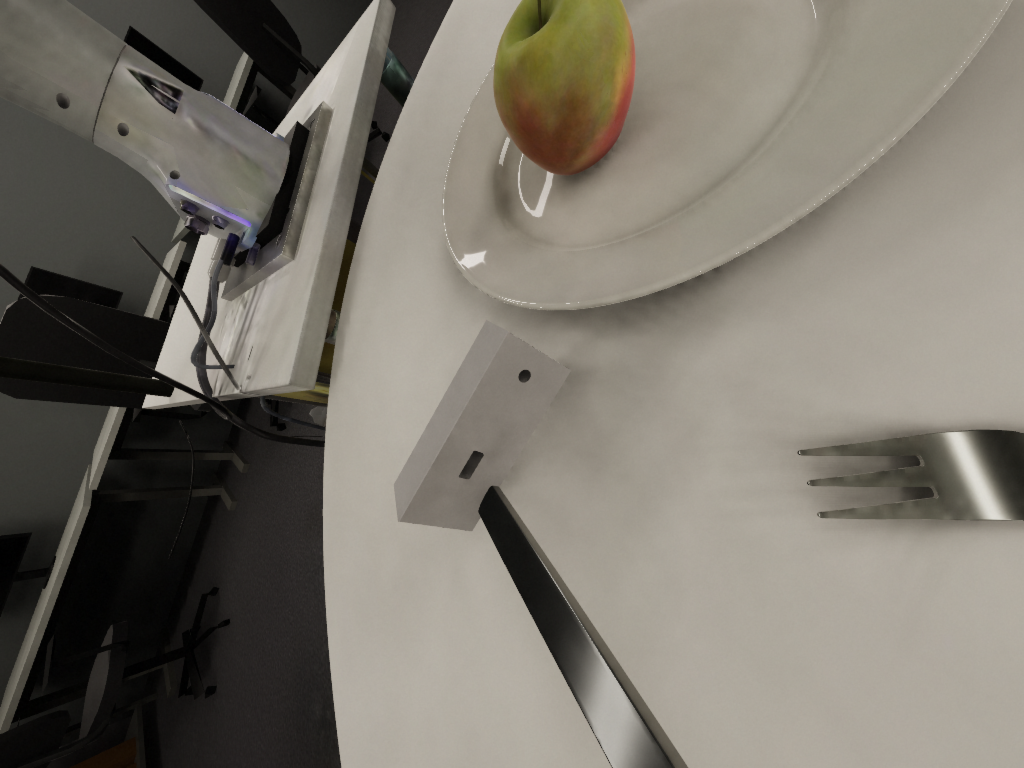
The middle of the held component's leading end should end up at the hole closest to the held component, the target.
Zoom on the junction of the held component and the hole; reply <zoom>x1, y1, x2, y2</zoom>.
<zoom>380, 400, 600, 620</zoom>
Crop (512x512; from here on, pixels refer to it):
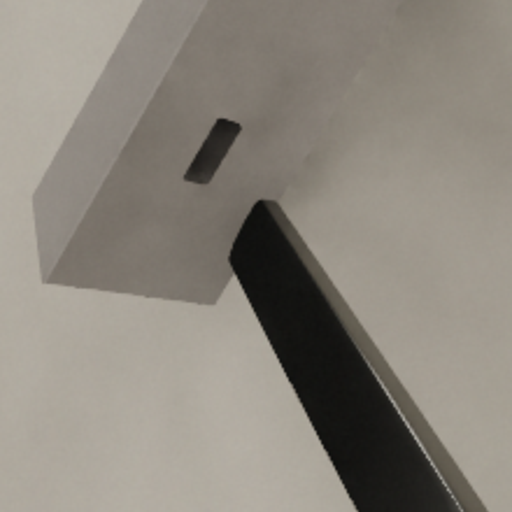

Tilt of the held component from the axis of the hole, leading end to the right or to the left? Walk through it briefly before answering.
Leading end at (250, 227)
30 mm back along its center line: (357, 402)
If it were straight, that would be at (342, 412)
The difference has a component of 17.9 px to the right
At about 9.33 px/mm, that's 17.9 / 9.33 = 1.9 mm
Its back end leans asin(1.9 / 30) = 4° that way, so its leading end points to the left
Answer: Left

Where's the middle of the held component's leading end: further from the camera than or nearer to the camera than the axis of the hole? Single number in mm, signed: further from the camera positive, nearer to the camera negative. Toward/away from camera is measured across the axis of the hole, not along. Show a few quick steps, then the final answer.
Leading end at (250, 227), hole at (213, 152)
Gap along the axis ≈ 21.9 mm
Pushed straight in, it lands at (207, 142)
Its miss has a component of 11.4 px nearer to the camera
Scale that way ≈ 4.45 px/mm
Offset = 11.4 / 4.45 = 2.6 mm
Answer: -2.6

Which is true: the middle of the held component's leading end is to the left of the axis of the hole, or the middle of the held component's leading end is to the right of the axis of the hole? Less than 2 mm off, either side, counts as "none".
none
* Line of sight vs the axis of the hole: 40°
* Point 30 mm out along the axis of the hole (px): (276, 279)
